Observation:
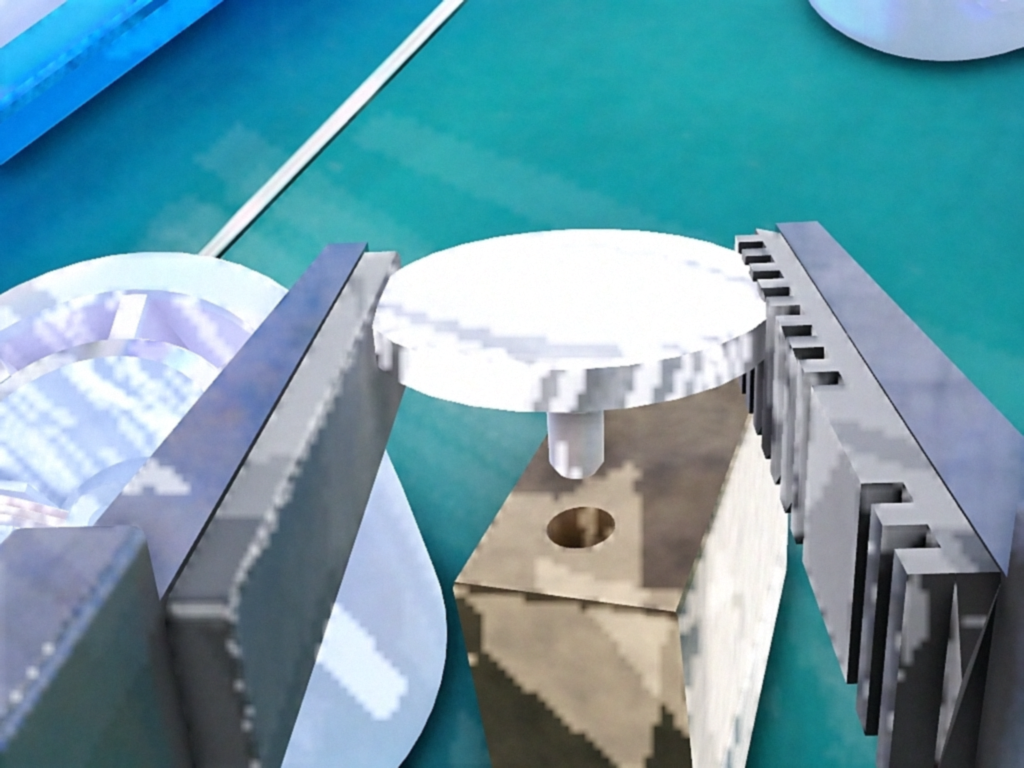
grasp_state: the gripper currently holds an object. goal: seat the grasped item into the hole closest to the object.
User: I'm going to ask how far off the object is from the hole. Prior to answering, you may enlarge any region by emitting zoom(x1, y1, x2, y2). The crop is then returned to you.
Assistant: zoom(370, 220, 770, 620)
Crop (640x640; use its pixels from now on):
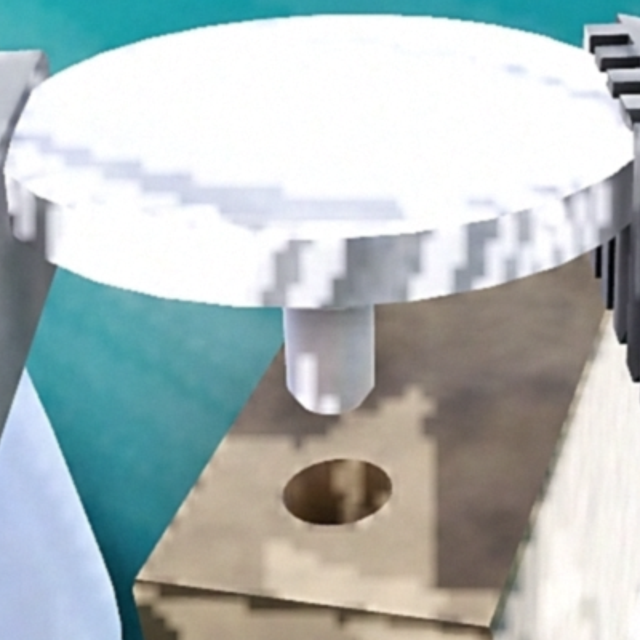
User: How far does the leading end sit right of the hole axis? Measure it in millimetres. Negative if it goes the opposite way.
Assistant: 0
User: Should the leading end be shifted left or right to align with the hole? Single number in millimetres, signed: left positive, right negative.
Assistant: 0
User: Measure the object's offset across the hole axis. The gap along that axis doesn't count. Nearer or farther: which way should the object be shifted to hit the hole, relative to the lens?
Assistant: Nearer
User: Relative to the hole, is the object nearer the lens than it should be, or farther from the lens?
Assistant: Farther
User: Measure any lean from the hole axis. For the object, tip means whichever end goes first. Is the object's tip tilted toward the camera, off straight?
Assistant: Yes.
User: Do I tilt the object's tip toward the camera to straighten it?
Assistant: No.
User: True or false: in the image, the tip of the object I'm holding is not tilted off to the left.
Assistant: False
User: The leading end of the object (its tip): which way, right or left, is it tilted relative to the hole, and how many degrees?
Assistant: Left, 5°
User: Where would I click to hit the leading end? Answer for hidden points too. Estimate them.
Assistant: (331, 399)
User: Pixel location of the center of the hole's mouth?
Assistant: (337, 491)
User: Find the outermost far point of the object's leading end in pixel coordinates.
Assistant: (328, 380)
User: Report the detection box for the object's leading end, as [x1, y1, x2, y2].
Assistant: [288, 380, 374, 420]
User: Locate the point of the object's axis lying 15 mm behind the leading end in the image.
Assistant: (321, 132)
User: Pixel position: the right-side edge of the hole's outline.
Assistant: (392, 483)
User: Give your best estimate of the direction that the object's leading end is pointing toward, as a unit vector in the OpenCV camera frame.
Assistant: [0.06, 0.91, 0.40]
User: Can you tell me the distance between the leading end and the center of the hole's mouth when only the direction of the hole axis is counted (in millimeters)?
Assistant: 5 mm
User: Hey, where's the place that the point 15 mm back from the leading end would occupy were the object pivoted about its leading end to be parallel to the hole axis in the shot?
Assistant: (295, 145)
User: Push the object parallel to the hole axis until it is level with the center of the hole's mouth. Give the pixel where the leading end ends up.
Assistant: (341, 470)
